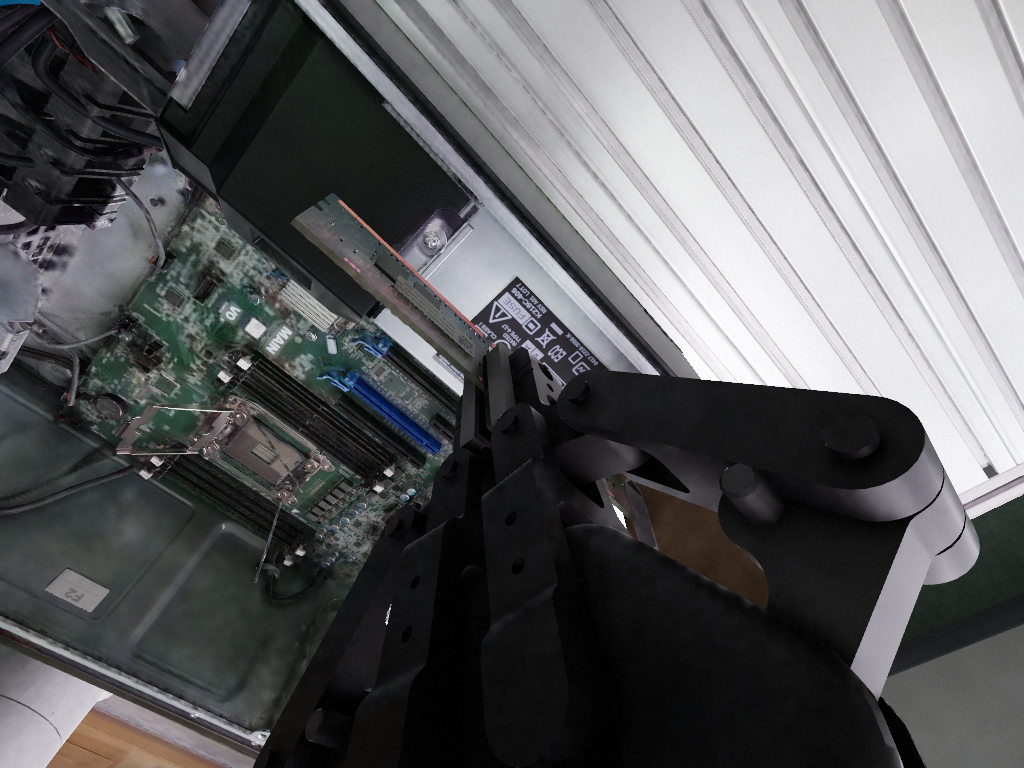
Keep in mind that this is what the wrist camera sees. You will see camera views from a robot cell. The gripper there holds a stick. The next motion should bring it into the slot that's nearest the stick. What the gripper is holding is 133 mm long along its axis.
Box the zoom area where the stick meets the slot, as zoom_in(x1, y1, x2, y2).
zoom_in(340, 290, 720, 670)
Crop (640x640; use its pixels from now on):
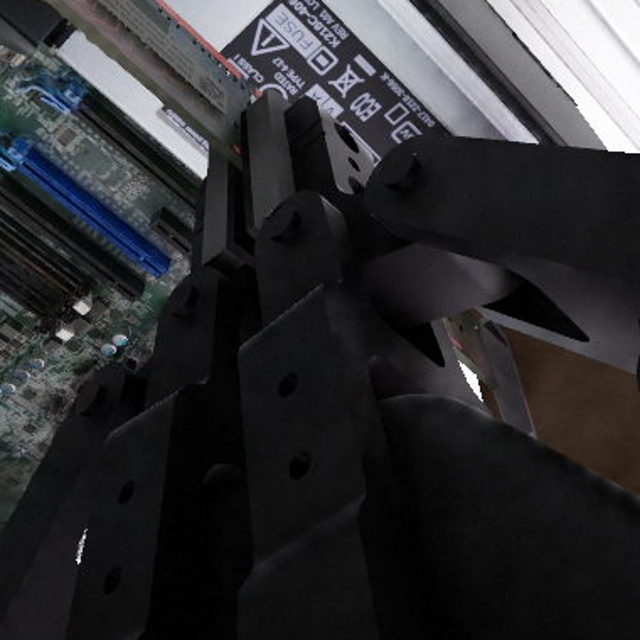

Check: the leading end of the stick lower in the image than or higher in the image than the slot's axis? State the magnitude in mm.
higher, 2.7 mm

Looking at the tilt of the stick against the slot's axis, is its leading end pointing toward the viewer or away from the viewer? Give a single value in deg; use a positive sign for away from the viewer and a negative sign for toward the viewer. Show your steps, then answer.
If it were straight, the stick would be seen about 53° from end-on
It's seen about 47° from end-on
Its rear end leans 53 - 47 = 6° toward the viewer, so its leading end points away from the viewer
=> 6

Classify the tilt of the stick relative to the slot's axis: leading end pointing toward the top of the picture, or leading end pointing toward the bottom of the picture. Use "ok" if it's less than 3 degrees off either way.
ok

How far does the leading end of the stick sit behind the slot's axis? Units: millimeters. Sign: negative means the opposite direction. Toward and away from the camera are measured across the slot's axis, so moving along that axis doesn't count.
10.9

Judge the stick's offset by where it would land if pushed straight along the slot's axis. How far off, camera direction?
10.9 mm too far from the camera.
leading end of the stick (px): (477, 333)
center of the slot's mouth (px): (503, 374)
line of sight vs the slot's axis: 50 degrees
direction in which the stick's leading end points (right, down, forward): [0.67, 0.61, 0.42]
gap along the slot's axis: 3.1 mm
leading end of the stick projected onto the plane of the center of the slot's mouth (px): (486, 341)
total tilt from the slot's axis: 6 degrees
